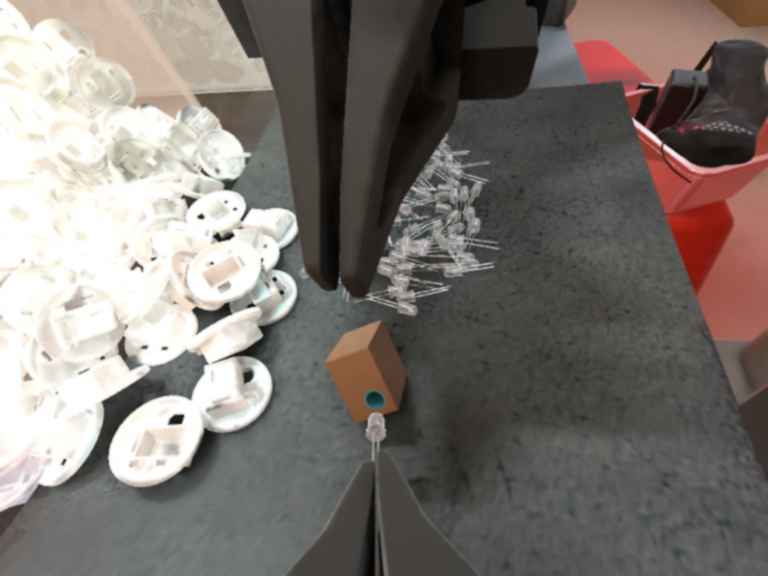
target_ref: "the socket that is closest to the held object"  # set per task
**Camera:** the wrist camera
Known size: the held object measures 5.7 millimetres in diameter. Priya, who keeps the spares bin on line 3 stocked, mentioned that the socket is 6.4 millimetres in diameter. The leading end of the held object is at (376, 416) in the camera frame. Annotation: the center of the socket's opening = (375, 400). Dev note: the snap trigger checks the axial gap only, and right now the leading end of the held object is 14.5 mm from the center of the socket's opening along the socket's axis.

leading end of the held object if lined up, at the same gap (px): (366, 424)

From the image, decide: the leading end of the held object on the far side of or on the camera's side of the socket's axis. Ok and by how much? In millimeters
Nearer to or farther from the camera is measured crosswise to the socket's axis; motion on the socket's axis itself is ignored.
4.0 mm to the camera's side

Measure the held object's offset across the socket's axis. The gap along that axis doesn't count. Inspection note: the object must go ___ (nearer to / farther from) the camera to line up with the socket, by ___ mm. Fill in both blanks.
Farther from, 4.0 mm
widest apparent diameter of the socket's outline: 18 px
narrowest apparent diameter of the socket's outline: 16 px
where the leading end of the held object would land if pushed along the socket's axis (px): (384, 392)
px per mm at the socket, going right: 2.9
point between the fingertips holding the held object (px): (376, 475)

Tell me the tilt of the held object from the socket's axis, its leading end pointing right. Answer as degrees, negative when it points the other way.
-9
